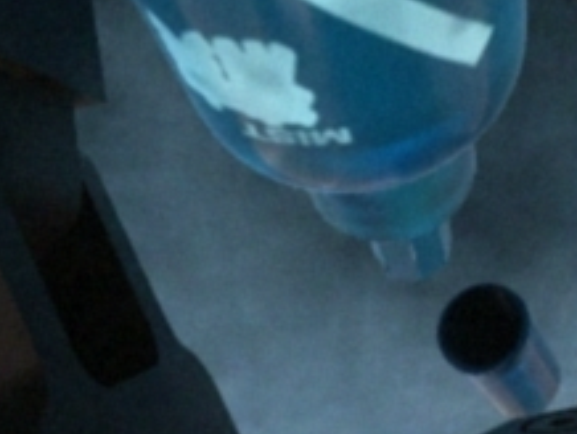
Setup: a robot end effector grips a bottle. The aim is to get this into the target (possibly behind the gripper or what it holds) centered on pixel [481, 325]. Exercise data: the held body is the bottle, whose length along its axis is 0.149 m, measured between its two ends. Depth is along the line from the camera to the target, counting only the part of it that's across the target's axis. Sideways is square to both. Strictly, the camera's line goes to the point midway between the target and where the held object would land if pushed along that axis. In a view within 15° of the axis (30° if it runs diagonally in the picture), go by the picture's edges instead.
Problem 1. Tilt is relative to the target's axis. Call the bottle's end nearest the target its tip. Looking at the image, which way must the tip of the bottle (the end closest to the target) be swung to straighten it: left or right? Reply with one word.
right
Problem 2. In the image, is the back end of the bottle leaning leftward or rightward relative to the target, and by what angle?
Rightward, 11°
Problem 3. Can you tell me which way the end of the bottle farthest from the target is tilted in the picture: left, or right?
Right
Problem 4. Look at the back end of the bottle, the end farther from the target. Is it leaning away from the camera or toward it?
Toward it
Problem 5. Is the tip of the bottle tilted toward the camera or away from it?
away
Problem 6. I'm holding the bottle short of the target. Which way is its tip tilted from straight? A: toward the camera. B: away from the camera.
B
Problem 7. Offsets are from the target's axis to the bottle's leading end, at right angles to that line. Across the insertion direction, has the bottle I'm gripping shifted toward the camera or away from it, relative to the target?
It has shifted away from the camera.
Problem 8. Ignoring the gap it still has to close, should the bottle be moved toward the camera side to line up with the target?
Yes
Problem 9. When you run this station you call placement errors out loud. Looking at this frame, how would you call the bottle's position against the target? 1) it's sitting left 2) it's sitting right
1
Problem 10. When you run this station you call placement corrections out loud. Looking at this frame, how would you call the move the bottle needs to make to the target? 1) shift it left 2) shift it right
2
